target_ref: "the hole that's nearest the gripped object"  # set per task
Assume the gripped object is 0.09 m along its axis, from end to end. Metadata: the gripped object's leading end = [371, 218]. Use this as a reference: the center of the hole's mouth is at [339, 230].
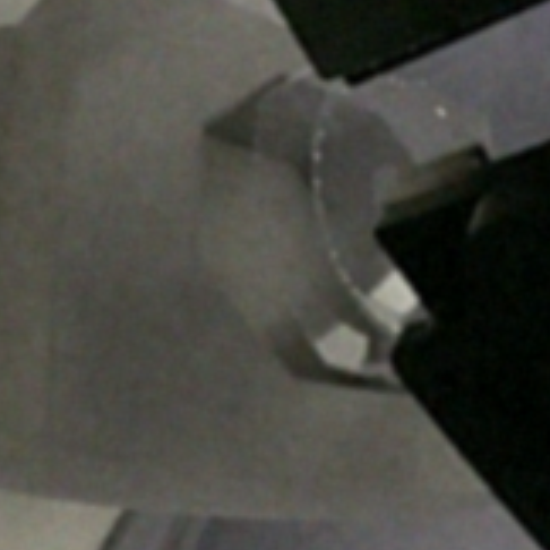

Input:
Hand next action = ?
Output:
Tilt the gripped object's rear end 10° toward the top of the picture and 4° toward the viewer, pivoting on its leading end. Shift the gripped object 14.8 mm away from the viewer. Then slide it straight in.
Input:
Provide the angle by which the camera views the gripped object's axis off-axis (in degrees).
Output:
53
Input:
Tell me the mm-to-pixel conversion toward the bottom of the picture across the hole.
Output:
4.6
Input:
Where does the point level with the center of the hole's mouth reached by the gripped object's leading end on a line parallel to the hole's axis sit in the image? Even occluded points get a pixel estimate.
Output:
[298, 257]
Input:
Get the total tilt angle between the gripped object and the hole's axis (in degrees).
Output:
11
